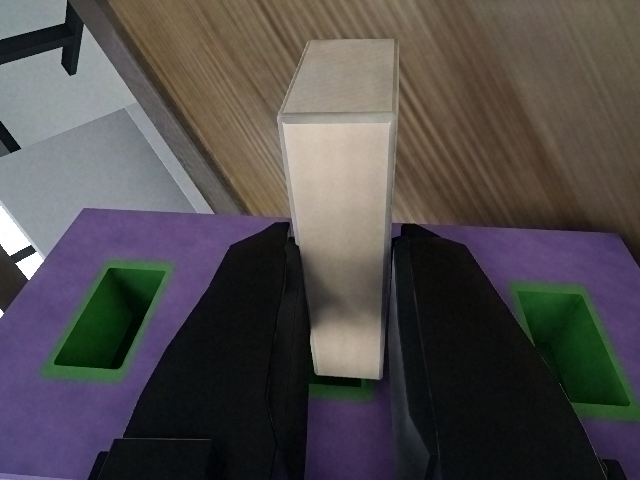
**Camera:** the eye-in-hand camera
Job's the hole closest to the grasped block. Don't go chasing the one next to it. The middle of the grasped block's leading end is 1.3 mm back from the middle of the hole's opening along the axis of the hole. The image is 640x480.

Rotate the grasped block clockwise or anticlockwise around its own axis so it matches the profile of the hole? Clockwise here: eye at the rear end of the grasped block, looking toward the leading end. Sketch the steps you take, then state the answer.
Across its leading end, its midline runs from [321, 322] to [384, 326]
Matched to the hole, that would run from [321, 323] to [384, 325]
So it's rolled about 2° clockwise
So: anticlockwise

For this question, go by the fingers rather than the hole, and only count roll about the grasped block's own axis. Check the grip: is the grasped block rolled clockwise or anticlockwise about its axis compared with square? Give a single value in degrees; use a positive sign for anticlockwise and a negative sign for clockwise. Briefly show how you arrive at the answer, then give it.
Across its leading end, its midline runs from [321, 322] to [384, 326]
Square in the fingers, that would run from [321, 324] to [384, 324]
So it's rolled about 5° clockwise
So: -5

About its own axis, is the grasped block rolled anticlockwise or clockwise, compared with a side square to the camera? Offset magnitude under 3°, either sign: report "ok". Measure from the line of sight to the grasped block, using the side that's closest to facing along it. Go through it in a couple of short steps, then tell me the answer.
Across its leading end, its midline runs from [321, 322] to [384, 326]
Square to the camera, that would run from [321, 325] to [384, 324]
So it's rolled about 5° clockwise
So: clockwise

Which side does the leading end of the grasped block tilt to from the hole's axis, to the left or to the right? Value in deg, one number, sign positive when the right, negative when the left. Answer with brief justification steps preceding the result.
Leading end at [352, 324]
50 mm back along its center line: [347, 137]
If it were straight, that would be at [367, 141]
The difference has a component of 19.6 px to the left
At about 6.22 px/mm, that's 19.6 / 6.22 = 3.2 mm
Its rear end leans asin(3.2 / 50) = 4° that way, so its leading end points to the right
So: 4

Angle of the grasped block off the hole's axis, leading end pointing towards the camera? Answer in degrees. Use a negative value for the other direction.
1

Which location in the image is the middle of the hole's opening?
[333, 327]

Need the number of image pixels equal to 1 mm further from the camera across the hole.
3.4

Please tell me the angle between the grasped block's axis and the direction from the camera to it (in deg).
37°

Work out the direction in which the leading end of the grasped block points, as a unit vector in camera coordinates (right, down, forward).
[0.07, 0.74, 0.67]

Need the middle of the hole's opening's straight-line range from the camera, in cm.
10.6 cm

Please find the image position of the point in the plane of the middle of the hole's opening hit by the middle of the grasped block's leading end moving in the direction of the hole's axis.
[352, 327]

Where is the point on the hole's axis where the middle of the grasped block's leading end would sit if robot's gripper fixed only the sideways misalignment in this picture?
[333, 324]

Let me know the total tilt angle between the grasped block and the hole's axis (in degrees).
4°
